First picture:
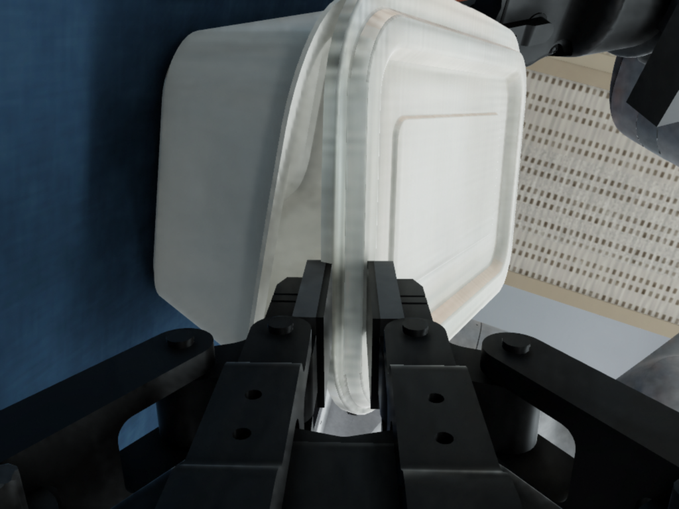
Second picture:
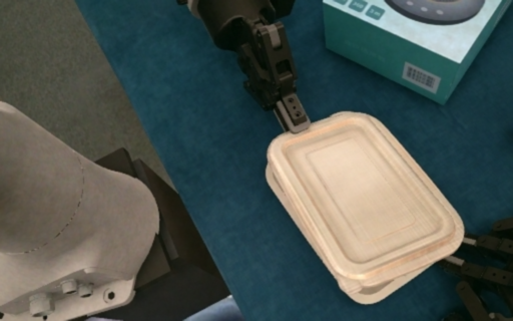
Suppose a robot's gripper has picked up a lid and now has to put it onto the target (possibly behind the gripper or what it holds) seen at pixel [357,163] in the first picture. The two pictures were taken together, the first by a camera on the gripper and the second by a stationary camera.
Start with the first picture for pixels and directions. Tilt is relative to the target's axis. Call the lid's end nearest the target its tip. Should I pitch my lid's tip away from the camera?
No.
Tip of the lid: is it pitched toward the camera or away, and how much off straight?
Away, 17°
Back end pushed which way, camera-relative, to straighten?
Away from the camera.
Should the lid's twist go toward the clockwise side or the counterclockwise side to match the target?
counterclockwise
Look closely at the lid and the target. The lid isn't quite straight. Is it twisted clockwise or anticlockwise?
clockwise
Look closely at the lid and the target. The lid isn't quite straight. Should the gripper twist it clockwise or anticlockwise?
anticlockwise
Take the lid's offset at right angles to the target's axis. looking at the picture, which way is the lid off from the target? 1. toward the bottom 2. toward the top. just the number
2
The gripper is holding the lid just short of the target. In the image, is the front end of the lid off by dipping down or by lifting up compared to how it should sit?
down
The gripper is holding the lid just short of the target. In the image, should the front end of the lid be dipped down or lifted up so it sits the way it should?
up
